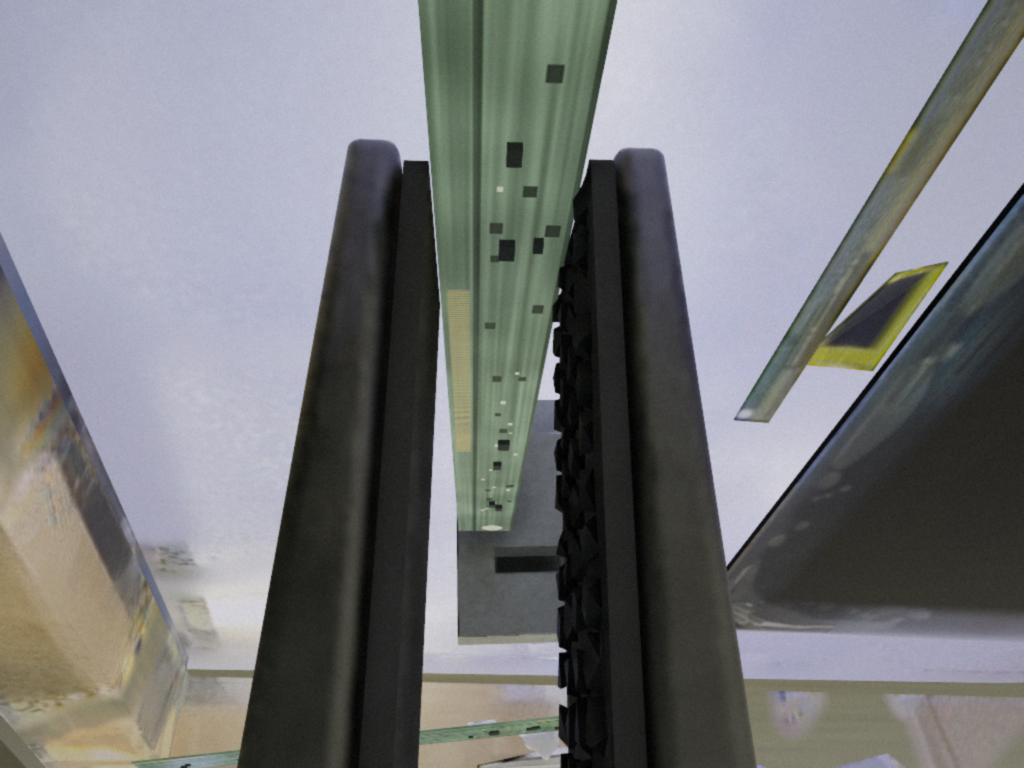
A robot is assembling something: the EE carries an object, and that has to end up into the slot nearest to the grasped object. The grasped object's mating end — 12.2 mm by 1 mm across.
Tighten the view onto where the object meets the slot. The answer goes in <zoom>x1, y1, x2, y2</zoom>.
<zoom>340, 350, 630, 640</zoom>
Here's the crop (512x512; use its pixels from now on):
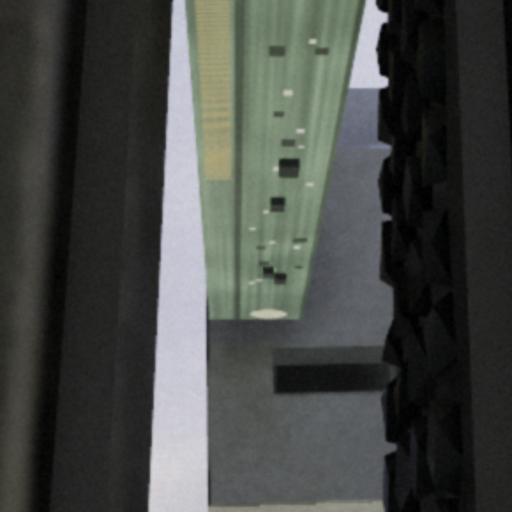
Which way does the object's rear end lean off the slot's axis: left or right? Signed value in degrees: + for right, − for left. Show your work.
Leading end at (255, 315)
50 mm back along its center line: (262, 201)
If it were straight, that would be at (271, 209)
The difference has a component of 8.4 px left
At about 10.2 px/mm, that's 8.4 / 10.2 = 0.8 mm
Its rear end leans asin(0.8 / 50) = 1° that way, so its leading end points right
Answer: -1
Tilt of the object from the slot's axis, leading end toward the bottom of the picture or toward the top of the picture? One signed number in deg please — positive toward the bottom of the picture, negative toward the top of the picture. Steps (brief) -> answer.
Leading end at (255, 315)
50 mm back along its center line: (262, 201)
If it were straight, that would be at (271, 209)
The difference has a component of 8.2 px toward the top of the picture
At about 9.85 px/mm, that's 8.2 / 9.85 = 0.8 mm
Its rear end leans asin(0.8 / 50) = 1° that way, so its leading end points toward the bottom of the picture
Answer: +1
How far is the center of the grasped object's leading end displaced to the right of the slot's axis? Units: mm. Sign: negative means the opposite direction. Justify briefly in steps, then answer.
Leading end at (255, 315), slot at (337, 369)
Gap along the axis ≈ 2.7 mm
Pushed straight in, it lands at (255, 319)
Its miss has a component of 82.4 px left
Scale that way ≈ 7.56 px/mm
Offset = 82.4 / 7.56 = 10.9 mm
Answer: -10.9
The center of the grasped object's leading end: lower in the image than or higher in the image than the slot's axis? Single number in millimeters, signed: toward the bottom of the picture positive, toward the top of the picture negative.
-6.4
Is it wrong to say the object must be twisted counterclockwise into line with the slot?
No
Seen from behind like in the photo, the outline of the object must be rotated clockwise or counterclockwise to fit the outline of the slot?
counterclockwise
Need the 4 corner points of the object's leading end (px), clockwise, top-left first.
(209, 311), (302, 312), (302, 320), (209, 319)
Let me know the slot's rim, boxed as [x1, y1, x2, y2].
[272, 345, 403, 393]
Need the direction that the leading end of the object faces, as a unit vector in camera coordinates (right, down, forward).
[-0.05, 0.39, 0.92]
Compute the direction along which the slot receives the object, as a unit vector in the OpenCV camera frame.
[-0.06, 0.38, 0.92]
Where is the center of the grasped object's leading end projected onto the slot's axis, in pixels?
(339, 365)
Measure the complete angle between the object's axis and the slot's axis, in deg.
1
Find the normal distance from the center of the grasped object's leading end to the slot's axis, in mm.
12.6
